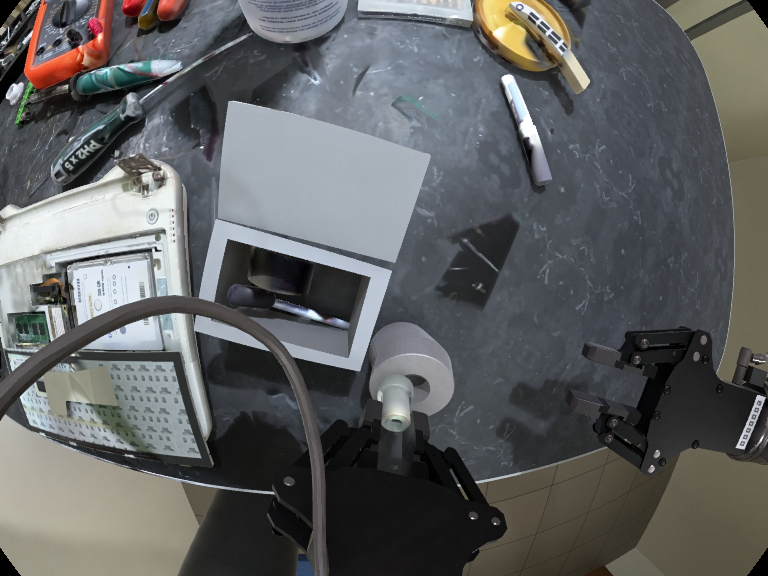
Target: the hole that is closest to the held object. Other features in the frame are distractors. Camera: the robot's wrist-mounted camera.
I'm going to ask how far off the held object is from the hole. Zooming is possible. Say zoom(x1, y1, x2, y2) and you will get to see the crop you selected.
zoom(330, 330, 450, 450)
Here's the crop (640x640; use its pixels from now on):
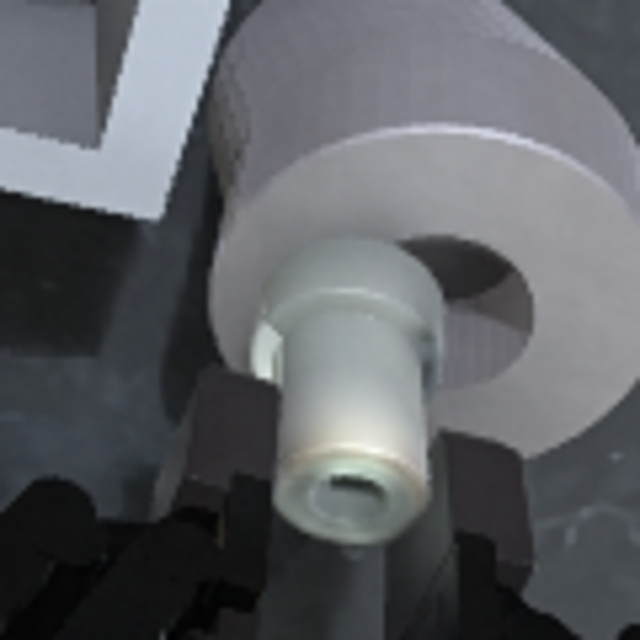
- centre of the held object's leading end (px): [352, 308]
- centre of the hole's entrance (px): [435, 316]
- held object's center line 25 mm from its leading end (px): [334, 473]
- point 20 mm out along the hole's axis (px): [432, 443]
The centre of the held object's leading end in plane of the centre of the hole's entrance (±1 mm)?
yes
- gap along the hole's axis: 0.3 mm
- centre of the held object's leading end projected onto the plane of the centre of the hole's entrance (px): [352, 307]
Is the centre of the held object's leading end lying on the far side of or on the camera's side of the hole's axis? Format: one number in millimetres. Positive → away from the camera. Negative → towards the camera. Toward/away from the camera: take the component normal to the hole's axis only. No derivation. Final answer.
-0.8
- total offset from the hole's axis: 9.1 mm
